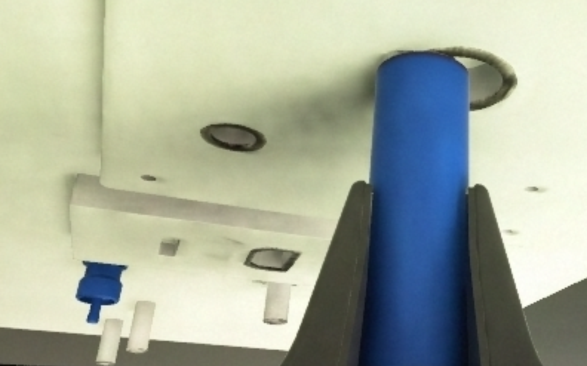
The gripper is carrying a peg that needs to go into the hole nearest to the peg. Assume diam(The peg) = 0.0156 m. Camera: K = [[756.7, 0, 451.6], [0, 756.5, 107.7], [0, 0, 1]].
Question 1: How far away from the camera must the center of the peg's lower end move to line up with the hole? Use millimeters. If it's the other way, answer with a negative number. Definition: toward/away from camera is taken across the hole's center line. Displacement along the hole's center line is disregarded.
+4.2
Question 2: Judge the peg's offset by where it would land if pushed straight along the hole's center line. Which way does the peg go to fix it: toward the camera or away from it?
Away from the camera, 4.2 mm.
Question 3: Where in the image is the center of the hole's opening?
[453, 83]
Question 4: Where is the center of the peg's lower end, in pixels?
[422, 73]
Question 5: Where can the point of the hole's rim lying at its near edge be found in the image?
[454, 56]
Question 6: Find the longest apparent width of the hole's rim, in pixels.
98 px
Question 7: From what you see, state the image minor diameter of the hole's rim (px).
50 px
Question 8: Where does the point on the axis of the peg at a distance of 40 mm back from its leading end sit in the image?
[414, 312]
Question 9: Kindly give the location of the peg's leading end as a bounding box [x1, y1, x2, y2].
[376, 49, 468, 96]
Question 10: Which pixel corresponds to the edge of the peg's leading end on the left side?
[376, 72]
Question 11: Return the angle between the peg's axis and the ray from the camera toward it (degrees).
59 degrees
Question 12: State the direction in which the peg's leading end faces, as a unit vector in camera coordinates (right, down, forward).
[0.01, -0.88, 0.47]
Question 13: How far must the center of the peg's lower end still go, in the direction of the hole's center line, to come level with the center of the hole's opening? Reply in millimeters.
0.8 mm
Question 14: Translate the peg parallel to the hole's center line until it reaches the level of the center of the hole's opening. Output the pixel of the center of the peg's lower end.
[423, 70]
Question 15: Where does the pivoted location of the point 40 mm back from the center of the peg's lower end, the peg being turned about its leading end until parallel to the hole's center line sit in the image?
[416, 312]
